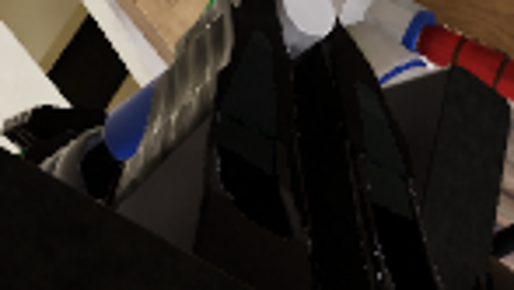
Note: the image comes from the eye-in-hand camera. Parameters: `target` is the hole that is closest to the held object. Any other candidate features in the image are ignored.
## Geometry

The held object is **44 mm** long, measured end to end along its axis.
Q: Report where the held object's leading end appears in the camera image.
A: (125, 137)
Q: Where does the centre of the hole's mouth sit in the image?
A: (114, 169)
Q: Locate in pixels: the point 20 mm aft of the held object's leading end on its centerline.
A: (203, 81)
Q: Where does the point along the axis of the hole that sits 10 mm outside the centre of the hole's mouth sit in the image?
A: (139, 152)
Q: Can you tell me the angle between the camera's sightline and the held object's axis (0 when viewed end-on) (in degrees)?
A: 40
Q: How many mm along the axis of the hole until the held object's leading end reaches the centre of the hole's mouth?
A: 10.0 mm
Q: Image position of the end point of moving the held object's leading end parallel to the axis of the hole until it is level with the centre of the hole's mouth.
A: (100, 154)
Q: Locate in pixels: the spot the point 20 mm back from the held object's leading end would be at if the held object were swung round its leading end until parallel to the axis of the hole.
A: (180, 99)
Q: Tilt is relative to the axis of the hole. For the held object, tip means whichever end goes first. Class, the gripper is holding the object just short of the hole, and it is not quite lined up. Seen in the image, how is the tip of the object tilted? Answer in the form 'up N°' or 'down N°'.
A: down 9°
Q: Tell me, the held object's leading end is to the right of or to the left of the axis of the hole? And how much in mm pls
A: 2.3 mm left
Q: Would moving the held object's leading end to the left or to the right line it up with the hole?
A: Right
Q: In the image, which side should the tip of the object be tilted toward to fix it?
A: Right
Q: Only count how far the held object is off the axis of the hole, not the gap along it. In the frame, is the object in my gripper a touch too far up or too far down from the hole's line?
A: up
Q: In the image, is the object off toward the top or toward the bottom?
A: Top
